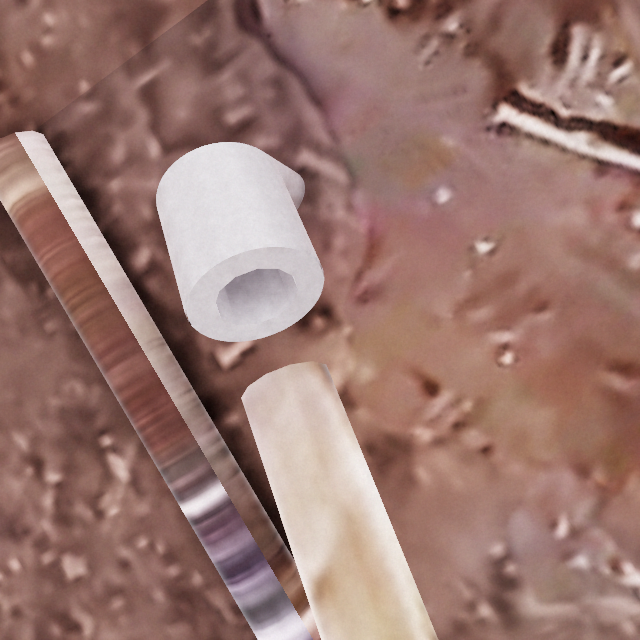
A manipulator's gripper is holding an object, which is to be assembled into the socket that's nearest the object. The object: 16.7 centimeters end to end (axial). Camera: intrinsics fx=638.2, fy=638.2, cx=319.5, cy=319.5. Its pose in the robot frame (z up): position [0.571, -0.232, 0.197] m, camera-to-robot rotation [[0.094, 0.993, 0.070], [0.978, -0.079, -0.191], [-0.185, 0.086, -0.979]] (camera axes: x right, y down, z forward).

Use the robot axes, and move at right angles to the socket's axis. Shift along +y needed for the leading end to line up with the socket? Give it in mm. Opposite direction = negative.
0.0
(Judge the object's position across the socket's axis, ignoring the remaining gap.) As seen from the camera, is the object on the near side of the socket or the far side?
near
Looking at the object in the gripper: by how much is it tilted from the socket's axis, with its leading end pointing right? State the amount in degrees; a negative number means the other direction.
-1
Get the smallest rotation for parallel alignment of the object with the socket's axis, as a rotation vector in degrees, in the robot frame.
[2, -8, 2]
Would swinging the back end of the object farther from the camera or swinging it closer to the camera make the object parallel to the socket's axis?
Closer
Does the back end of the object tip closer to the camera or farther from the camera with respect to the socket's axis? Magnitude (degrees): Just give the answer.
Farther, 8°
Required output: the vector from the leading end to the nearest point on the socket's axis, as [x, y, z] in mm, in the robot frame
[2.8, 0.0, -3.8]
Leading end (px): x=285, y=385
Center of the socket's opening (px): x=257, y=297
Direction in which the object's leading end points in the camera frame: [-0.35, -0.83, 0.44]
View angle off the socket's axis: 52°
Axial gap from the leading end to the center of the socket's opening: 26.8 mm
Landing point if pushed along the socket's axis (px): x=251, y=286
